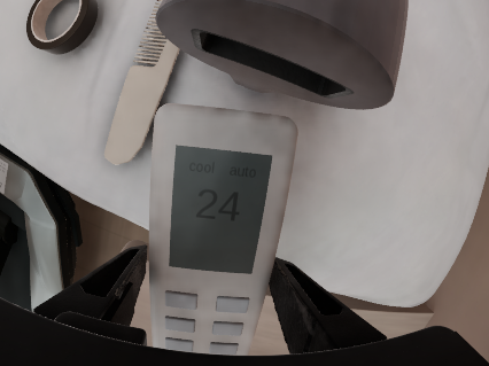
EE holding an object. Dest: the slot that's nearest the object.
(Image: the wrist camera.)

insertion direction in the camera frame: [0.33, -0.94, -0.13]
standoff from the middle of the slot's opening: 21.2 mm
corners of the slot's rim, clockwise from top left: (198, 30), (350, 89), (323, 96), (202, 50)
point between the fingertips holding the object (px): (210, 260)
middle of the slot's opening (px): (271, 65)
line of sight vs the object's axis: 89°
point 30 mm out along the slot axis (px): (245, 140)
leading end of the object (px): (228, 109)

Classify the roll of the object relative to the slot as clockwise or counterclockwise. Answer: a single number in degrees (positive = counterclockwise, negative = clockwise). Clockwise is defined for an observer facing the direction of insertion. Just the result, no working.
0
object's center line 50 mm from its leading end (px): (213, 233)
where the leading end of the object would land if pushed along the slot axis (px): (246, 56)

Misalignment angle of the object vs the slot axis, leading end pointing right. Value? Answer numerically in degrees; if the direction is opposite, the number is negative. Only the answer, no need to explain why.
-12

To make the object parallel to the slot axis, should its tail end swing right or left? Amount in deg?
left, 12°
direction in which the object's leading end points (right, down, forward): [0.11, -0.98, -0.19]

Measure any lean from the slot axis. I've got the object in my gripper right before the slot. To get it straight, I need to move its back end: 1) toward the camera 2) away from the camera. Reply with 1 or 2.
1

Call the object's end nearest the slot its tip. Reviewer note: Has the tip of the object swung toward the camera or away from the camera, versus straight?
The tip has swung 4° toward the camera.
